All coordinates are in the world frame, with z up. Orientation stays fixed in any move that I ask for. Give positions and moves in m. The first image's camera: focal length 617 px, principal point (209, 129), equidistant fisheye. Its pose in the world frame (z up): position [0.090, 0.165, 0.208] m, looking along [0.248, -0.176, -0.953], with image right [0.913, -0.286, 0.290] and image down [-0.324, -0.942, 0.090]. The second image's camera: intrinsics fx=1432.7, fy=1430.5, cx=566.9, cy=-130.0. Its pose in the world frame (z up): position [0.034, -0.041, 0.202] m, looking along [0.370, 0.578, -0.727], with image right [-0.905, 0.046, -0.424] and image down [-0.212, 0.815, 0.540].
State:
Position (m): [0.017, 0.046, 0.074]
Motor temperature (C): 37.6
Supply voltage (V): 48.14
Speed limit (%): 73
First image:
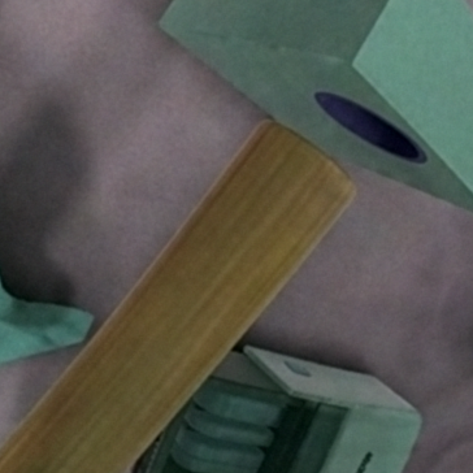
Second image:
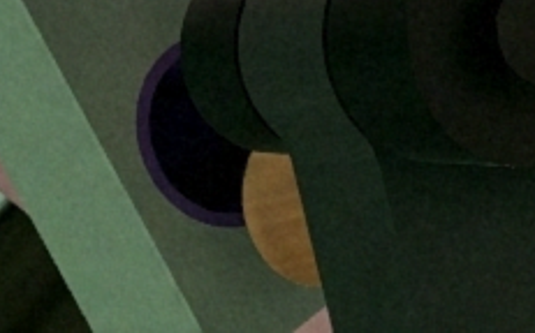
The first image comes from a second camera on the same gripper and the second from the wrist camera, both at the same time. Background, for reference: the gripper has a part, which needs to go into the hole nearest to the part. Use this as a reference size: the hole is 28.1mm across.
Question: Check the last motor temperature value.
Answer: 37.6 C
